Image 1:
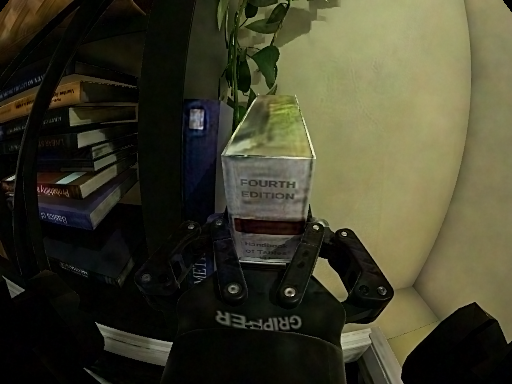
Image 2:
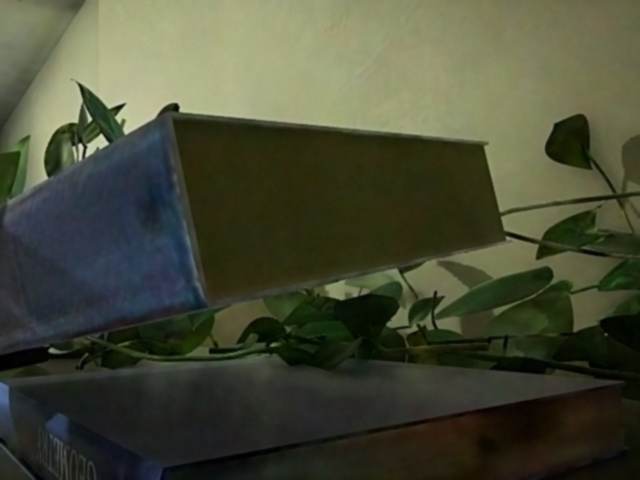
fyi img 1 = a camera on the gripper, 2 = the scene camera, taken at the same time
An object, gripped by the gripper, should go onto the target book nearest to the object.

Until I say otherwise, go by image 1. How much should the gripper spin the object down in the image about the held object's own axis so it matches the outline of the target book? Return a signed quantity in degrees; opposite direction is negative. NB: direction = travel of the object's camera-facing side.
-16
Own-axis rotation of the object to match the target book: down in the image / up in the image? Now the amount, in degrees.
16° up
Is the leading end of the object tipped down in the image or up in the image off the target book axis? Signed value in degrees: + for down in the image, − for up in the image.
0
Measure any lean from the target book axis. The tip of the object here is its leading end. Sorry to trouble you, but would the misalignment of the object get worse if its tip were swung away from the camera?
Yes
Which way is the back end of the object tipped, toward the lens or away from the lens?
Toward the lens
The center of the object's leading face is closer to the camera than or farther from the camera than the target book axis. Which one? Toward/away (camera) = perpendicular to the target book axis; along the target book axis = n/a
Closer
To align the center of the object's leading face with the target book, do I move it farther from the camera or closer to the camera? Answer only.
Farther
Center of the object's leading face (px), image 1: (251, 206)
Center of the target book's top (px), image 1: (223, 205)
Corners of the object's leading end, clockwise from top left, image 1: (258, 93), (259, 221), (244, 321), (220, 152)
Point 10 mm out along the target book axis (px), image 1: (230, 205)
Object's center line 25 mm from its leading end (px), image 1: (271, 207)
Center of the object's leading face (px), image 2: (208, 309)
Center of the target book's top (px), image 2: (266, 380)
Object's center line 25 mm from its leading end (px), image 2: (198, 259)
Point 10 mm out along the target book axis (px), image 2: (266, 360)
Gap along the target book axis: 35.6 mm
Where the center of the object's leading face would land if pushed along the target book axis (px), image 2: (209, 383)
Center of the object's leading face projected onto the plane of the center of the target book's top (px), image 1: (221, 204)
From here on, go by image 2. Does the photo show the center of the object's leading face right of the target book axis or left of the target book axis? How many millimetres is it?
27.5 mm left
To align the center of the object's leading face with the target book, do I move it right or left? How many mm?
27.5 mm right
